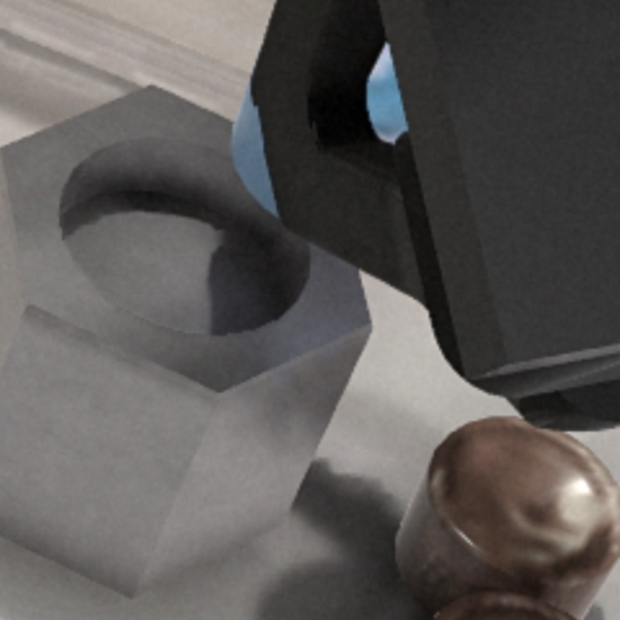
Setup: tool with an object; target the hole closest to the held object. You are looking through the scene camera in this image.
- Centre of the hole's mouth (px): [185, 234]
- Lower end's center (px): [332, 168]
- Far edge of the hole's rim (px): [221, 151]
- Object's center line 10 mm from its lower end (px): [364, 91]
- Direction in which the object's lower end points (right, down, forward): [-0.23, 0.61, 0.76]
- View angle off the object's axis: 47°
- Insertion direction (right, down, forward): [-0.25, 0.60, 0.76]

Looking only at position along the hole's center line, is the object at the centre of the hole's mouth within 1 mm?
No
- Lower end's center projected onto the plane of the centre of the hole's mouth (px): [316, 206]

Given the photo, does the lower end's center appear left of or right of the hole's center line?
Right

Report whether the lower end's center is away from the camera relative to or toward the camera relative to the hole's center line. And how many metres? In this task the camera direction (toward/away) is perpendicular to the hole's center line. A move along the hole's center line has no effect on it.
0.0098 m away

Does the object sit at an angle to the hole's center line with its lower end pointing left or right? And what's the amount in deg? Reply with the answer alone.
1° right

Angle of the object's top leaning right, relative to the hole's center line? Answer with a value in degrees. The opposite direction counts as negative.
-1
